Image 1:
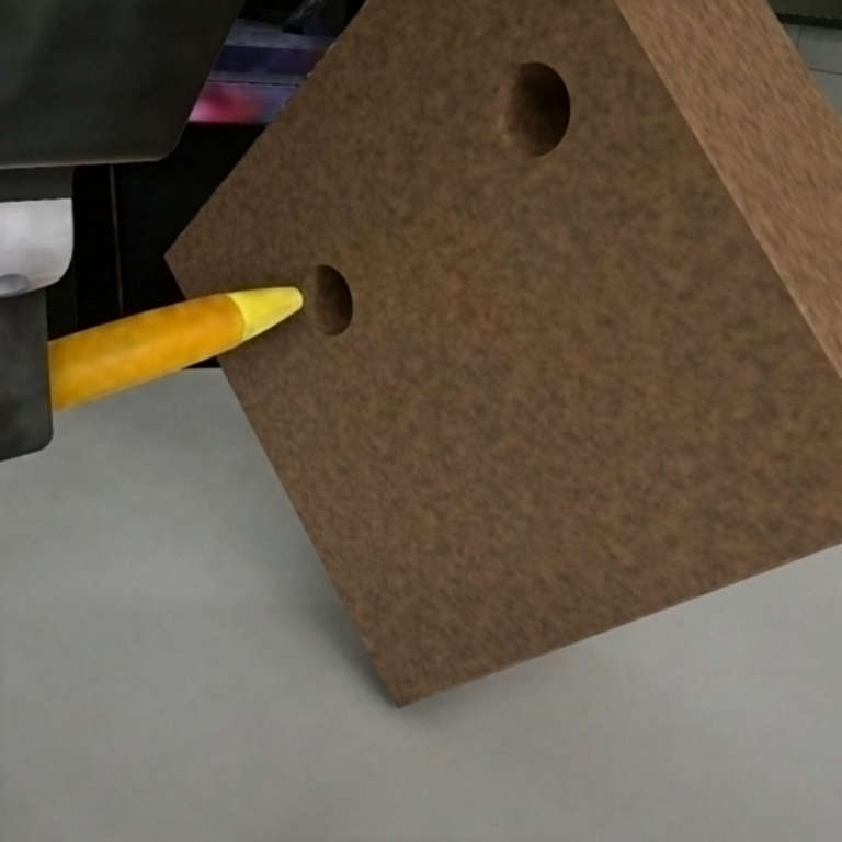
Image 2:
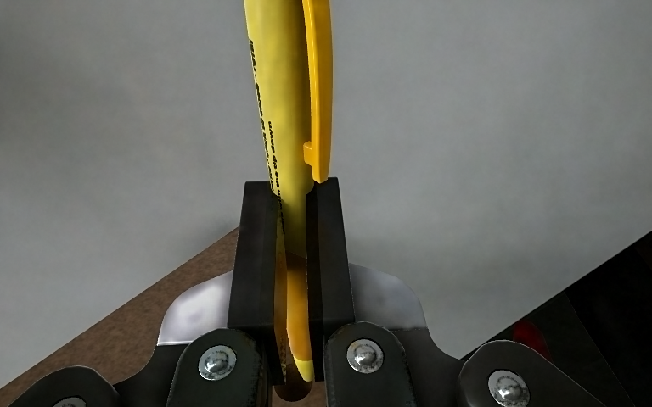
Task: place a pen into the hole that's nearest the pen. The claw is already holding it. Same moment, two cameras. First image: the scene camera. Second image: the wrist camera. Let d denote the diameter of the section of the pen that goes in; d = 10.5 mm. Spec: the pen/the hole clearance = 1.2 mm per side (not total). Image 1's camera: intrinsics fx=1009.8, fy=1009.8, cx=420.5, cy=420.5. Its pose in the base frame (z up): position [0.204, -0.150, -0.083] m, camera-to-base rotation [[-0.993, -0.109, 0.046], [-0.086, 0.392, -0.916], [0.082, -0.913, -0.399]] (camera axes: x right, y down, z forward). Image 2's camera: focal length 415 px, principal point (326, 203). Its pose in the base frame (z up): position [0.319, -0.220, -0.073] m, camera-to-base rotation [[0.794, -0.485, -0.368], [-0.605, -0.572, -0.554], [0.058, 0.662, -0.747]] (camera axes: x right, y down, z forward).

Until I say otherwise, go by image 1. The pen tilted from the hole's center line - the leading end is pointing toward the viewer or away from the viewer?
toward
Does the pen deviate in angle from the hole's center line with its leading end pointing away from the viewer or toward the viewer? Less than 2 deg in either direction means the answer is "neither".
toward
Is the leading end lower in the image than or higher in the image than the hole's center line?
higher
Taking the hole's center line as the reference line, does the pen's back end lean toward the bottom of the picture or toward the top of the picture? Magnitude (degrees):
down, 4.0 deg
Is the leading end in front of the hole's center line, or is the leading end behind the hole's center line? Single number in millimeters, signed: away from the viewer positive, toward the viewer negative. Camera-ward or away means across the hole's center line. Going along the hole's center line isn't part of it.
4.9
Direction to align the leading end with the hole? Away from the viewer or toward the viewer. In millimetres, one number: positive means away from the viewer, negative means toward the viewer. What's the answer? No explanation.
-4.9
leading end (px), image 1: (295, 298)
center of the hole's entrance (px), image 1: (326, 300)
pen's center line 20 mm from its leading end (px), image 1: (206, 327)
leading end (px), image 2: (308, 375)
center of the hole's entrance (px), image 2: (293, 381)
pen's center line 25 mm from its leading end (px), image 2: (304, 328)
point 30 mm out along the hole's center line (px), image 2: (284, 332)
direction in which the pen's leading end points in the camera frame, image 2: [0.02, 0.80, 0.60]
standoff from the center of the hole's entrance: 2.8 mm
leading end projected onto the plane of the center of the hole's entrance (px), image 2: (309, 379)
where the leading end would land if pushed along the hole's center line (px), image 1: (306, 295)
